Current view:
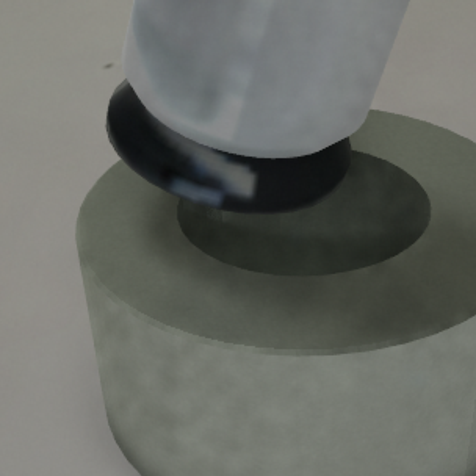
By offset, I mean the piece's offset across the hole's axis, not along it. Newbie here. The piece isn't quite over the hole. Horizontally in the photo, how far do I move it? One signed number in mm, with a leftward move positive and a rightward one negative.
-12.9 mm
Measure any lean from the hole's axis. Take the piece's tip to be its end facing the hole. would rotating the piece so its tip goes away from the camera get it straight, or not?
no
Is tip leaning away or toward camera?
away
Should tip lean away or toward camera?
toward
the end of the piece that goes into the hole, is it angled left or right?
left
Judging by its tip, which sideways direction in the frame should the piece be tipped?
Right
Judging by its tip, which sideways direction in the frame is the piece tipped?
Left
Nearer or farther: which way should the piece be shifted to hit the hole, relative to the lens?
Nearer
